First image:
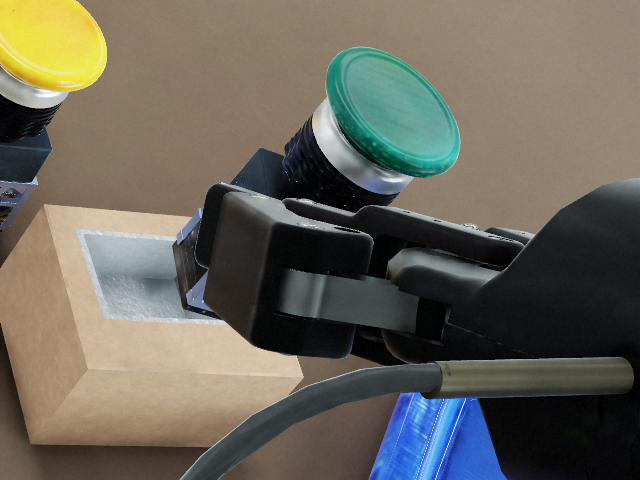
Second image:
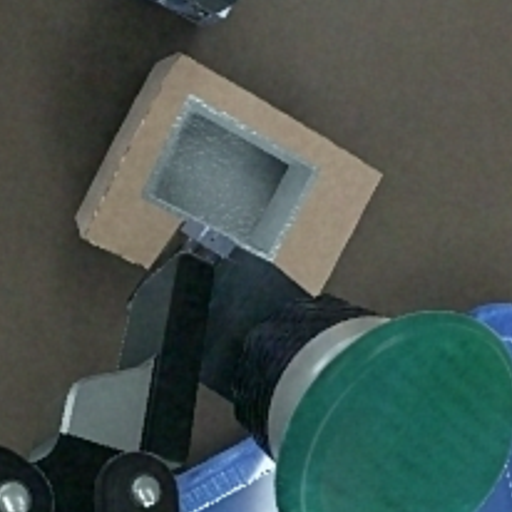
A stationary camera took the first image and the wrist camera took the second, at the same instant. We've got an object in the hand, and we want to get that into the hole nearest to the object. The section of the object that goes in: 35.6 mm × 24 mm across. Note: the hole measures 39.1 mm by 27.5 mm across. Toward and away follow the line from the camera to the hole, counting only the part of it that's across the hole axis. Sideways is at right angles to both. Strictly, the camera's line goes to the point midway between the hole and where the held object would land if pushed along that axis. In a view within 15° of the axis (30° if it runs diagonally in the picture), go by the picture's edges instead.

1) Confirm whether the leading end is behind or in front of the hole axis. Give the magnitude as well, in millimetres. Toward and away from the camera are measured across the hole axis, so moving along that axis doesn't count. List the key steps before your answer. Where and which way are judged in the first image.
The first image: leading end at (231, 294), hole at (155, 277)
The second image: leading end at (211, 301), hole at (231, 181)
Let g be the gap along the axis, d the offset away from the first image's camera, and s the offset to the right in the first image
s ≈ 18.9 mm
In the first image it looks 8.6 mm out along the axis: 0.72 g + 0.69 d - 0.02 s = 8.6
In the second image it looks 27.2 mm across the axis (down is positive): -0.61 d + 0.79 s = 27.2
Solving: g = 31.7 mm, d = -20.1 mm
So: In front, 20.1 mm
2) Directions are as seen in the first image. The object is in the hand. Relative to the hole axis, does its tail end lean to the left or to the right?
Right
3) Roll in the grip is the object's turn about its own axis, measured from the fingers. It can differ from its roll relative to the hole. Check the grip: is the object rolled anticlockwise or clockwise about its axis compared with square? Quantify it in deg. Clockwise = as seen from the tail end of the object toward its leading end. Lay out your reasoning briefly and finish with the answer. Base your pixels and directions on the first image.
Across its leading end, its midline runs from (174, 276) to (286, 311)
Square in the fingers, that would run from (177, 288) to (283, 300)
So it's rolled about 12° clockwise
So: Clockwise, 12°
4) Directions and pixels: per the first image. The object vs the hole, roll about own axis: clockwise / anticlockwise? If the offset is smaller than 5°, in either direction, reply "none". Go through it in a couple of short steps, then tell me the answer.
Across its leading end, its midline runs from (174, 276) to (286, 311)
Matched to the hole, that would run from (177, 287) to (283, 300)
So it's rolled about 11° clockwise
So: Clockwise
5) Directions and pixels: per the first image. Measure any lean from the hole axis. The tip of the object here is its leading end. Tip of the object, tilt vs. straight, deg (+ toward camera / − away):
5°
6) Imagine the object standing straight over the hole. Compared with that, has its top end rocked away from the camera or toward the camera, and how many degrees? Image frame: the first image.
Away from the camera, 5 degrees.
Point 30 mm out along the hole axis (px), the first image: (204, 214)
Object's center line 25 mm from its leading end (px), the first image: (281, 237)
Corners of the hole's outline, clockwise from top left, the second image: (194, 102), (313, 170), (267, 256), (145, 194)
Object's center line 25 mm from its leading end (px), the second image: (253, 336)
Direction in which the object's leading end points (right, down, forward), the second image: [-0.43, -0.25, 0.87]
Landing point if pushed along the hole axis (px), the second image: (182, 270)
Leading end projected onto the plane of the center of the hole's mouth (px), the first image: (178, 359)
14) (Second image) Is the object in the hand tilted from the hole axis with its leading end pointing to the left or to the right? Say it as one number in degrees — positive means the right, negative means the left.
-5
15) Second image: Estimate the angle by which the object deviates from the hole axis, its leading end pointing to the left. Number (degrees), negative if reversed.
5
